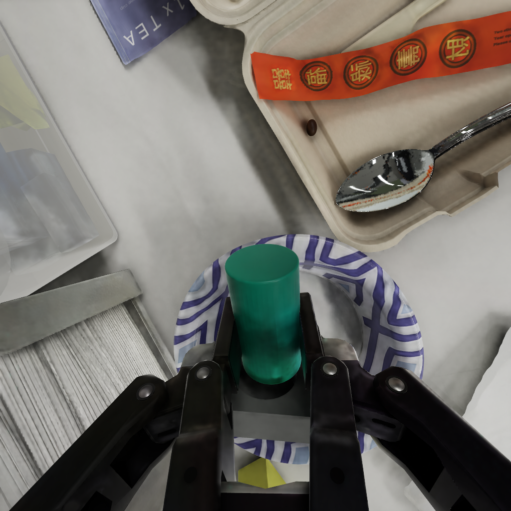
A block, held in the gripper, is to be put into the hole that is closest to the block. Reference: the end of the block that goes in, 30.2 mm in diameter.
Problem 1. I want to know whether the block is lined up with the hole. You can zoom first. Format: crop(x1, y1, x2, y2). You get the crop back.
crop(120, 230, 370, 480)
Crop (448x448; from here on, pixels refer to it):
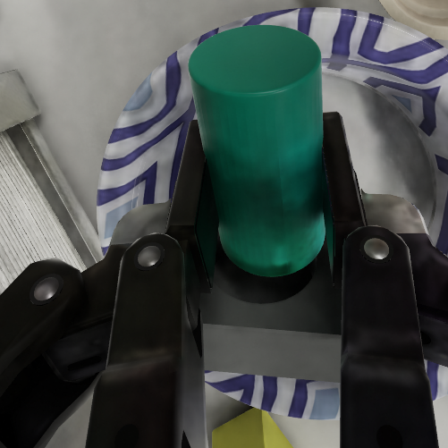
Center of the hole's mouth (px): [260, 253]
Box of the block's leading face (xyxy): [220, 189, 325, 278]
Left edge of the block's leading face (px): [220, 230]
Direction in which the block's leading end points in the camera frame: [0.09, 0.86, 0.50]
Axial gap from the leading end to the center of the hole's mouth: 0.0096 m
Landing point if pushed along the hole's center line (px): [271, 254]
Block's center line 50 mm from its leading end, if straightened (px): [274, 75]
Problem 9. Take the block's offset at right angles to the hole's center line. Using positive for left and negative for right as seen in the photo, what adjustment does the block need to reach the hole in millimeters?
+3.3 mm
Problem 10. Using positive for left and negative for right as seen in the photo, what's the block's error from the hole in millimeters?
-3.3 mm
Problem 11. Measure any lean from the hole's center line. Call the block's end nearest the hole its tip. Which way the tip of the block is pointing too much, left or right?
It points too much to the right.
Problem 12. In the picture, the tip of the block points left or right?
right
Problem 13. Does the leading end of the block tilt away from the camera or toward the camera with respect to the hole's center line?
Away
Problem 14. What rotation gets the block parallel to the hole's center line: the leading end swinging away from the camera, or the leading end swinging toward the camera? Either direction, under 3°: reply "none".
Toward
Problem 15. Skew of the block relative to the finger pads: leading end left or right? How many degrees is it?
Left, 1°
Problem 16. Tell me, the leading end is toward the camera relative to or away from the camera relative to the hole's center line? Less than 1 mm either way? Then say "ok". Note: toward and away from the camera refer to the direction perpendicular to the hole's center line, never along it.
ok
